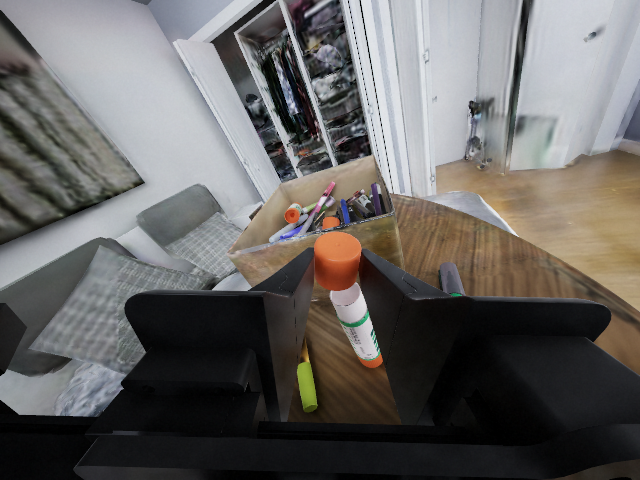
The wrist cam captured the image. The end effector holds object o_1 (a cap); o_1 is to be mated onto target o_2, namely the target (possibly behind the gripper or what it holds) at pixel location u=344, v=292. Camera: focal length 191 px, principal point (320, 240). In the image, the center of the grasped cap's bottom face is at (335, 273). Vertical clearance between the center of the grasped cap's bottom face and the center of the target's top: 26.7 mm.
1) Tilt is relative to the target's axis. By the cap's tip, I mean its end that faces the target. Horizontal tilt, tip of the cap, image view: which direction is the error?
Left
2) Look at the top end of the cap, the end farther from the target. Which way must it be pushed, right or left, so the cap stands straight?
Left
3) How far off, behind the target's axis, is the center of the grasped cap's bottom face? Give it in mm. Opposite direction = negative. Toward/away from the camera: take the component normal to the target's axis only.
-6.8
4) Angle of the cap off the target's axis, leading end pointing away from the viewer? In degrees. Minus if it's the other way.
8
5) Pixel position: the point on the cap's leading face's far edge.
(330, 259)
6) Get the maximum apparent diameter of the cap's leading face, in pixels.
43
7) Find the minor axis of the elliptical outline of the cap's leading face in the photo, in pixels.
32
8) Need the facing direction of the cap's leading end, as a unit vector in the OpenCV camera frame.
[0.00, 0.79, 0.62]
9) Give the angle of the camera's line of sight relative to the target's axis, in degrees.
40
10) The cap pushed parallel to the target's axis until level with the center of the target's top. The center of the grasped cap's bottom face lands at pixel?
(346, 300)
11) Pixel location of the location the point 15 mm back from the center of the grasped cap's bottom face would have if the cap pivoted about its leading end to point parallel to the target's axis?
(327, 256)
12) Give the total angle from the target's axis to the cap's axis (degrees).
20
